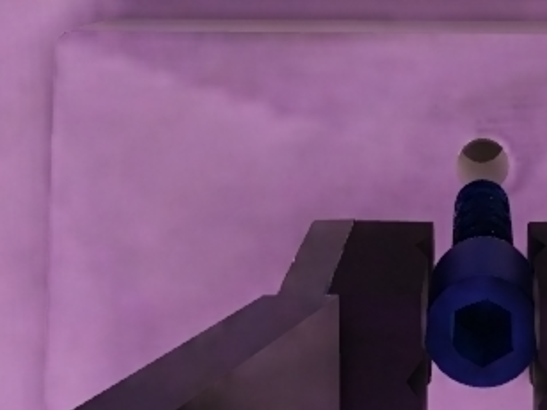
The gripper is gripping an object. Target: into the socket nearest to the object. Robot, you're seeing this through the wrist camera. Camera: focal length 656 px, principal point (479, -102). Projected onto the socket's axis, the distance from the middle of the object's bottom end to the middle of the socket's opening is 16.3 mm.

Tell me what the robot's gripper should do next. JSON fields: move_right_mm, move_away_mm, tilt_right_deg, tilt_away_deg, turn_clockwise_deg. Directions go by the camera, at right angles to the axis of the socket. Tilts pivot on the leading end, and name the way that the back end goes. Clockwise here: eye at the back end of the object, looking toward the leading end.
{"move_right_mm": 0.4, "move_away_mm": 0.2, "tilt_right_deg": 1, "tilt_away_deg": -4, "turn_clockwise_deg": 0}
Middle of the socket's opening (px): (482, 165)
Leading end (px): (481, 204)
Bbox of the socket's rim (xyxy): [456, 139, 508, 191]
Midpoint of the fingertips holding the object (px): (480, 269)
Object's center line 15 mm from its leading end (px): (481, 264)
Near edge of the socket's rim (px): (481, 138)
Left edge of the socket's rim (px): (456, 166)
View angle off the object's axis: 27°
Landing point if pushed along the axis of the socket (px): (480, 164)
